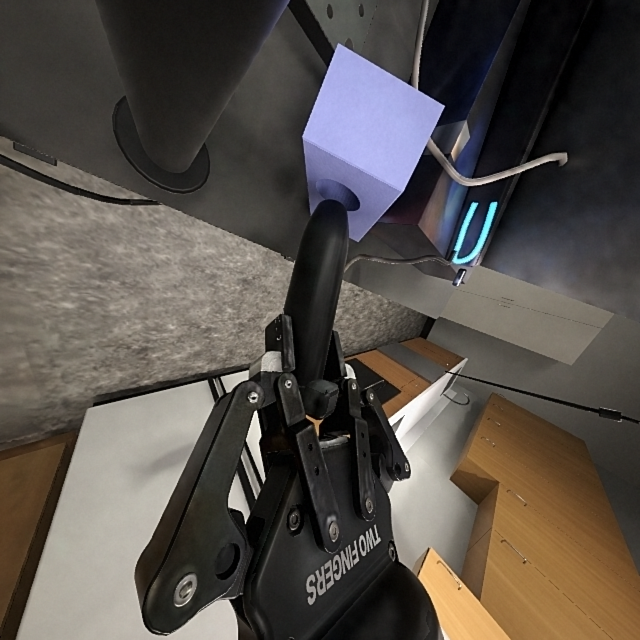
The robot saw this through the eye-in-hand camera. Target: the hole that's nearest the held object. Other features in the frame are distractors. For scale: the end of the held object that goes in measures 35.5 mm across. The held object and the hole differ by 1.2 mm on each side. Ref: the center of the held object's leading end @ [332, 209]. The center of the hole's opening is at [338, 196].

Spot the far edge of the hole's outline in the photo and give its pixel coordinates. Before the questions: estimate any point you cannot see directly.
[333, 205]
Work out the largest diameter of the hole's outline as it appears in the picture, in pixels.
50
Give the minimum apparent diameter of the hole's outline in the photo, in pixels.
23
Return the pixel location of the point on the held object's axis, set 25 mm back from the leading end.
[326, 237]
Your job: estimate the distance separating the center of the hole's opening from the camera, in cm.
17.6 cm
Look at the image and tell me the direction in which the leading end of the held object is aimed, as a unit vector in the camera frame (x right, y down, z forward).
[0.21, -0.97, 0.13]
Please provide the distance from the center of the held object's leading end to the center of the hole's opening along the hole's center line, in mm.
8.7
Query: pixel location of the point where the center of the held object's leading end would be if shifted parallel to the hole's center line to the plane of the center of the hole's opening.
[336, 199]
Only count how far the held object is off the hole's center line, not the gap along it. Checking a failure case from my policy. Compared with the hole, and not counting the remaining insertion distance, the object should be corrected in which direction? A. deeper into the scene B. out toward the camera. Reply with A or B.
B
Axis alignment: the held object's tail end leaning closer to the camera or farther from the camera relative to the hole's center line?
closer
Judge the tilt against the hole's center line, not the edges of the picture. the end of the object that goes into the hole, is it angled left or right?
left
